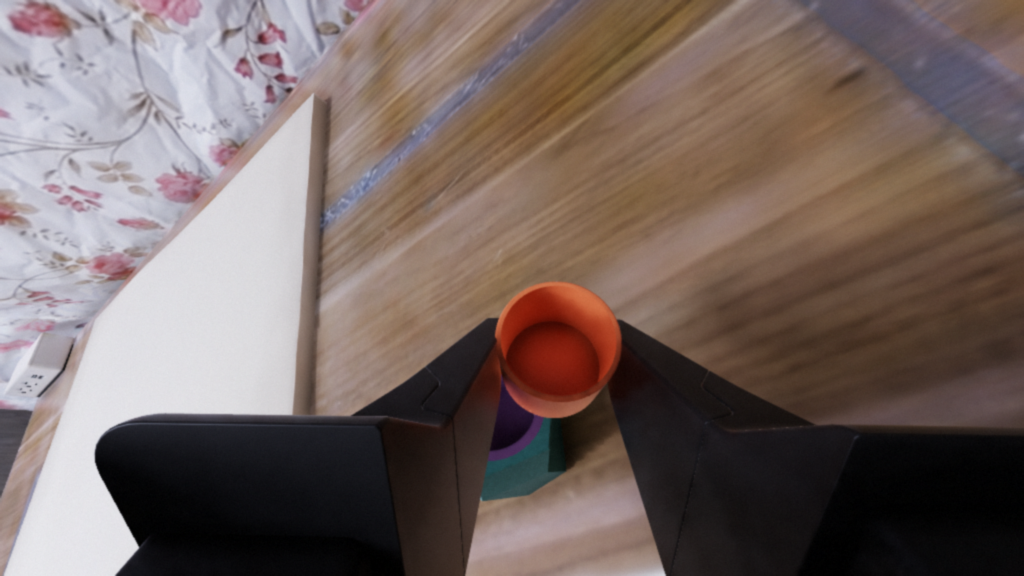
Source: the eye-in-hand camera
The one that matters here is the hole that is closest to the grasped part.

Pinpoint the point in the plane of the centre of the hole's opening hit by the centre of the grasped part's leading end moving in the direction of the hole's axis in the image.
x=548, y=420
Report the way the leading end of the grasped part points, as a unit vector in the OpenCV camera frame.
[0.03, 0.44, 0.90]
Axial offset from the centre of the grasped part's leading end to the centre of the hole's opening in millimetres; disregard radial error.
34.1 mm
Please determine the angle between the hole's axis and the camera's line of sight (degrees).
28 deg
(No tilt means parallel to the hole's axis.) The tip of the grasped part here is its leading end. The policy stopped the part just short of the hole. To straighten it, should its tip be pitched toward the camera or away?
Its tip should be pitched toward the camera.
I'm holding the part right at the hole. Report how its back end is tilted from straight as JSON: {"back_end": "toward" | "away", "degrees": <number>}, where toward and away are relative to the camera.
{"back_end": "toward", "degrees": 17}
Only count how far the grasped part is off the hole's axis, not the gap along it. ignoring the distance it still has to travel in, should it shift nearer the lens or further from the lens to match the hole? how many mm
further from the lens, 6.6 mm
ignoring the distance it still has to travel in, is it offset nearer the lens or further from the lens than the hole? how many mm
nearer the lens, 6.6 mm
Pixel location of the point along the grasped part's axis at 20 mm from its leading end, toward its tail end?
x=556, y=344
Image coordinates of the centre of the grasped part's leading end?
x=551, y=366
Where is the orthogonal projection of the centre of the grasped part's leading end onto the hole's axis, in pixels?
x=481, y=350
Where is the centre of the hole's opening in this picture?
x=490, y=405
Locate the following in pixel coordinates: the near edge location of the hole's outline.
x=490, y=450
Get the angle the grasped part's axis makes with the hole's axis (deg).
17 deg
